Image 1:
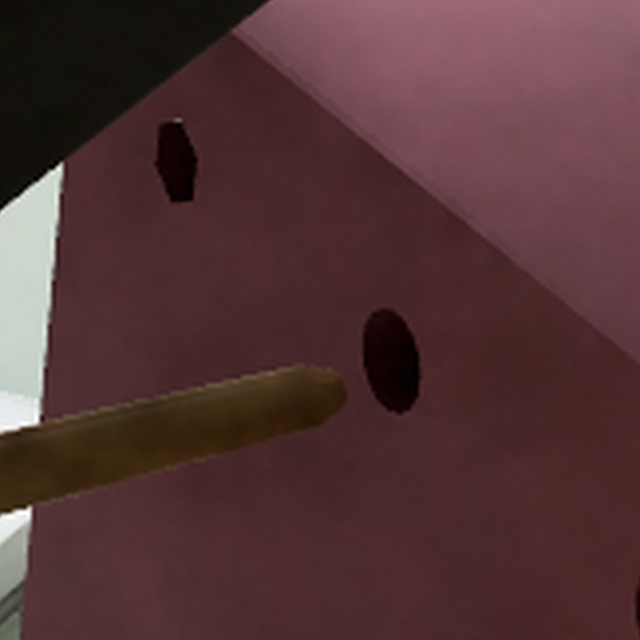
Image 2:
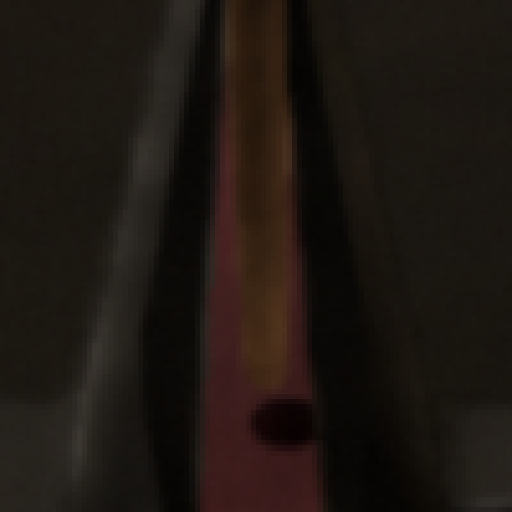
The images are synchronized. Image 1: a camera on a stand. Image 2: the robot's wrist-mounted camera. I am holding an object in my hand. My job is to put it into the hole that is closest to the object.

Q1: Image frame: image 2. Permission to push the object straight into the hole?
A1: No. Tilt the object's tail end 2 degrees toward the viewer, pivoting on its leading end. Shift the object 2 mm to the right. Then guide it straight in.
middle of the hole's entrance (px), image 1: (390, 360)
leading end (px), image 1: (336, 389)
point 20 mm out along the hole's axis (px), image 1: (98, 423)
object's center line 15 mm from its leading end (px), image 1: (108, 446)
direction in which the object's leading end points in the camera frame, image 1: [0.75, -0.14, 0.64]
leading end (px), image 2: (266, 382)
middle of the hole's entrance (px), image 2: (287, 423)
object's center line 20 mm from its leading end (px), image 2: (262, 203)
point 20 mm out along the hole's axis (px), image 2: (282, 256)
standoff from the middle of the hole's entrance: 5 mm
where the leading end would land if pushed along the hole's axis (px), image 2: (268, 422)
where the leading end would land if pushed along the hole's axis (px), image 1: (405, 374)
